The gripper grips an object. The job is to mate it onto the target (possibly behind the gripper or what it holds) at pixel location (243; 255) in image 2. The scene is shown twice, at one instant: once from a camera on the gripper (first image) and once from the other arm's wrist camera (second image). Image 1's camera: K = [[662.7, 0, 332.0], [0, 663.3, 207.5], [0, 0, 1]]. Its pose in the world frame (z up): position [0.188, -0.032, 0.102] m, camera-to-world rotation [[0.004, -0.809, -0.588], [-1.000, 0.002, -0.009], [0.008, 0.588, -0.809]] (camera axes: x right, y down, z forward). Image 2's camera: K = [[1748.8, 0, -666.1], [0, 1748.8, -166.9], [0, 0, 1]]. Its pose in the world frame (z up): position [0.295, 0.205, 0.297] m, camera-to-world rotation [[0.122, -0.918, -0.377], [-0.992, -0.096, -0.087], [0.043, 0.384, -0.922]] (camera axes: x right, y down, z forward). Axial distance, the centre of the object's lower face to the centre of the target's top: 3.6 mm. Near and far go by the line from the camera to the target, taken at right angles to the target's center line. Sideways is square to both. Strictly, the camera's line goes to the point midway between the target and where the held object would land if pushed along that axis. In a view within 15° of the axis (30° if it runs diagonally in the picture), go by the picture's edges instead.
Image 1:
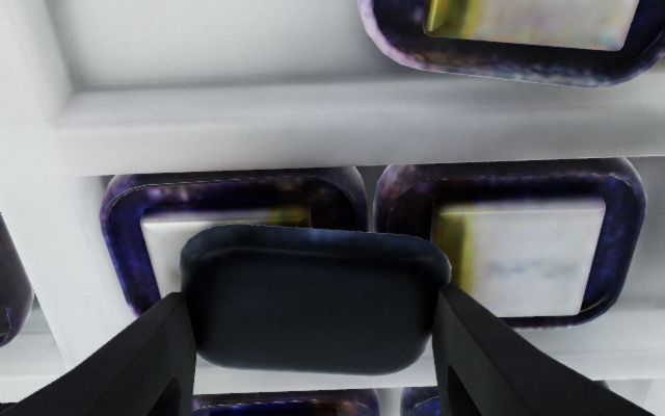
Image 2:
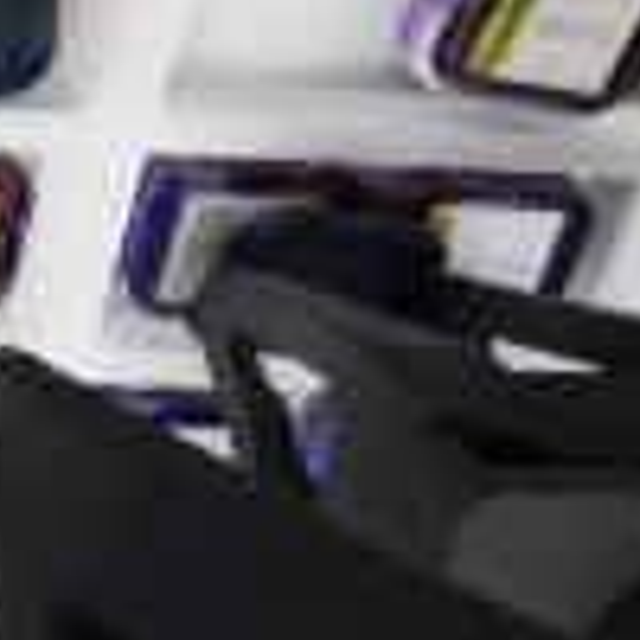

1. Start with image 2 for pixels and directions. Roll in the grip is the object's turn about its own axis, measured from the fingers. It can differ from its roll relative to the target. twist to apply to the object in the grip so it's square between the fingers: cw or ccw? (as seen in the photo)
ccw
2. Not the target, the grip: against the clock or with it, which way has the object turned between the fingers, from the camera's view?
with
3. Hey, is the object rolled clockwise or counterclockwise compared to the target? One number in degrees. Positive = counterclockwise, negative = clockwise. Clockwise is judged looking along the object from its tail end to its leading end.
-9
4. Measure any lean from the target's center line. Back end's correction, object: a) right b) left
a
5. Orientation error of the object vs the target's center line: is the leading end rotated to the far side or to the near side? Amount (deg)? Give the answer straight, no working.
near side, 5°
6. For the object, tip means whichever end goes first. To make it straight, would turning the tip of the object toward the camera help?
No
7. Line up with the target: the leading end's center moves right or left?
left
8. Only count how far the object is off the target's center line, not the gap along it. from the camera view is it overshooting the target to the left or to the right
to the right
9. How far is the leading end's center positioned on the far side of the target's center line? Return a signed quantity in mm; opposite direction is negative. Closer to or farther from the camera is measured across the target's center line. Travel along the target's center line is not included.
13.0
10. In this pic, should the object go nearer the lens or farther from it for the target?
Nearer
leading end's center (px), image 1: [312, 304]
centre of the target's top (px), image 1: [233, 277]
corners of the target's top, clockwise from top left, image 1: [136, 222], [308, 214], [319, 326], [167, 332]
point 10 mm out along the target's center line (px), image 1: [226, 317]
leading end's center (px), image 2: [314, 284]
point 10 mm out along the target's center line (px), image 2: [270, 286]
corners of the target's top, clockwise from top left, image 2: [190, 197], [332, 201], [294, 311], [156, 308]
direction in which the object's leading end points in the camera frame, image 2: [-0.03, -0.50, 0.87]
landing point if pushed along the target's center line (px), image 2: [304, 274]
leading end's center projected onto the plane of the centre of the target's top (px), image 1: [312, 290]
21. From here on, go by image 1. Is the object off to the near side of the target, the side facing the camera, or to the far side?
far
